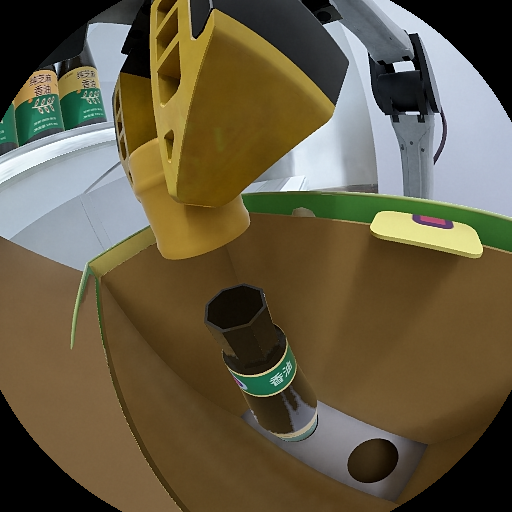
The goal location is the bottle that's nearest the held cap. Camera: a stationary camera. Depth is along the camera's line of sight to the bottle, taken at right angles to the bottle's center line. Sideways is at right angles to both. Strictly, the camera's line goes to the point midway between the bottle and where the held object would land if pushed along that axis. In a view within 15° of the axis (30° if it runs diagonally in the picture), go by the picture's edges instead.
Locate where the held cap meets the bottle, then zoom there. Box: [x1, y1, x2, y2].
[130, 150, 310, 330]
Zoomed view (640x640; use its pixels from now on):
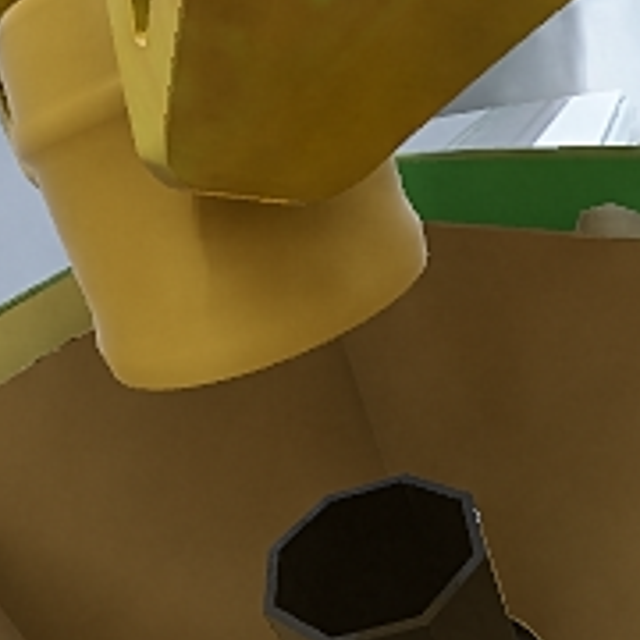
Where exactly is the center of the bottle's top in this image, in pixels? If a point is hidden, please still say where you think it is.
(369, 552)
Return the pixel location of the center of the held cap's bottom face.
(264, 297)
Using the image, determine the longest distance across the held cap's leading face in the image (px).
337 px
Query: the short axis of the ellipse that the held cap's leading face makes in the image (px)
106 px
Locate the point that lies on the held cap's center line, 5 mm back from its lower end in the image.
(247, 252)
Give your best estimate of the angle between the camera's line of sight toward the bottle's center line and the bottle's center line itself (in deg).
49.3°
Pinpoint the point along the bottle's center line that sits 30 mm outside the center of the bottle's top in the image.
(272, 328)
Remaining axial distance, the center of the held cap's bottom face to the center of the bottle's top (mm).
31.5 mm
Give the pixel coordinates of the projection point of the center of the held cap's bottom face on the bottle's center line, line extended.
(266, 314)
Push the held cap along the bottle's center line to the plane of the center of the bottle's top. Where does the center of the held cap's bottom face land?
(362, 528)
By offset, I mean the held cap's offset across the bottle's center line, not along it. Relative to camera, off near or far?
Far
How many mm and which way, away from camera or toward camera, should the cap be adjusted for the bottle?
4.6 mm toward the camera.
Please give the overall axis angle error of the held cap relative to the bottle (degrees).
1.4°
